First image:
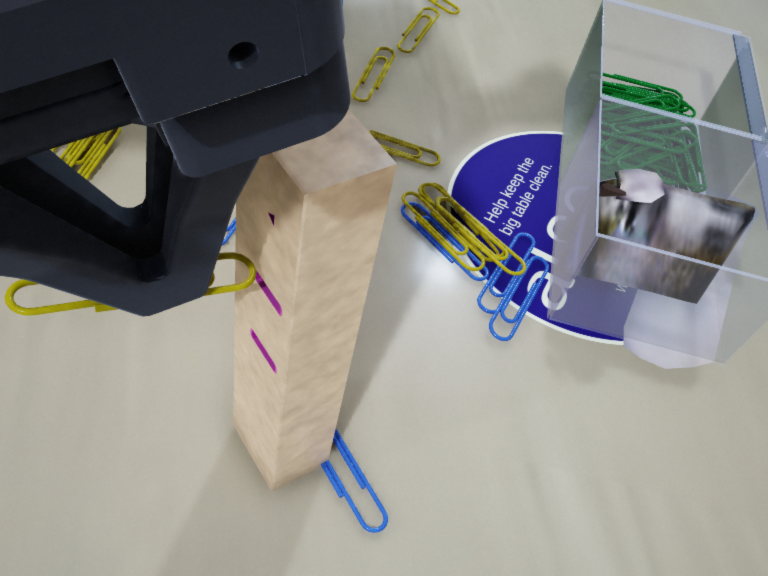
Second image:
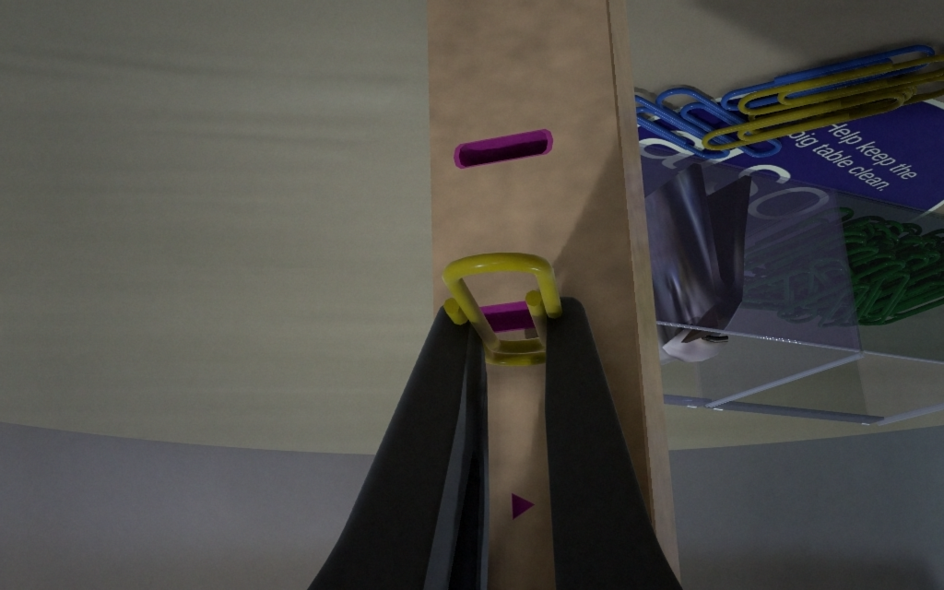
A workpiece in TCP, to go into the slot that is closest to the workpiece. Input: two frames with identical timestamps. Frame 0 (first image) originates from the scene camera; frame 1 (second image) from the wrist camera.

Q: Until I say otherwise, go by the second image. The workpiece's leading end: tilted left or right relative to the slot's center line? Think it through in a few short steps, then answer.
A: Leading end at [528, 360]
50 mm back along its center line: [482, 262]
If it were straight, that would be at [374, 211]
The difference has a component of 104.5 px right
At about 11.62 px/mm, that's 104.5 / 11.62 = 9.0 mm
Its rear end leans asin(9.0 / 50) = 10° that way, so its leading end points left
So: Left

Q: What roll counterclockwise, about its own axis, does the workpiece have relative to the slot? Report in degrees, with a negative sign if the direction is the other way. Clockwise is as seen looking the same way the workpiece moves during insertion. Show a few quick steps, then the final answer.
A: Across its leading end, its midline runs from [499, 362] to [557, 358]
Matched to the slot, that would run from [499, 362] to [557, 357]
So it's rolled about 0°
So: 0

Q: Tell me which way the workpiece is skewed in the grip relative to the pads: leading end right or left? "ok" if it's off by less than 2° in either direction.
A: ok

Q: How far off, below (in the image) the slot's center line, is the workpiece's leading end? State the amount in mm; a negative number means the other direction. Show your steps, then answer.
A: Leading end at [528, 360], slot at [510, 316]
Gap along the axis ≈ 1.9 mm
Pushed straight in, it lands at [532, 363]
Its miss has a component of 48.7 px down in the image
Scale that way ≈ 7.43 px/mm
Offset = 48.7 / 7.43 = 6.6 mm
So: 6.6

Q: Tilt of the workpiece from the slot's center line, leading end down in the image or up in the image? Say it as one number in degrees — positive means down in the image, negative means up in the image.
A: -6

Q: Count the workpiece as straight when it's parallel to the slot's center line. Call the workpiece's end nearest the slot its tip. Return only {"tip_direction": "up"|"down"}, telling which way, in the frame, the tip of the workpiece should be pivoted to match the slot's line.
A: {"tip_direction": "down"}

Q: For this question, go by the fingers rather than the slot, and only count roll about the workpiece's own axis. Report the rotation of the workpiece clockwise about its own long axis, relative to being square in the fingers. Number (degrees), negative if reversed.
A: -2
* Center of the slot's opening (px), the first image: [267, 291]
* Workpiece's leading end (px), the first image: [255, 267]
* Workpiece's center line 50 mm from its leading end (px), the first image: [7, 302]
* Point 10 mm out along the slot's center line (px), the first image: [227, 306]
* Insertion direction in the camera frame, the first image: [0.82, -0.35, 0.45]
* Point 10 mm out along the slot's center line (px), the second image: [488, 293]
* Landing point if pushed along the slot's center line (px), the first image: [262, 265]

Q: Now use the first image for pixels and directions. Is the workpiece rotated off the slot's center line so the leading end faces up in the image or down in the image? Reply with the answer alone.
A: Down

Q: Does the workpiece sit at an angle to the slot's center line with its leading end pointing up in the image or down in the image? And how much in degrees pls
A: Down, 12°
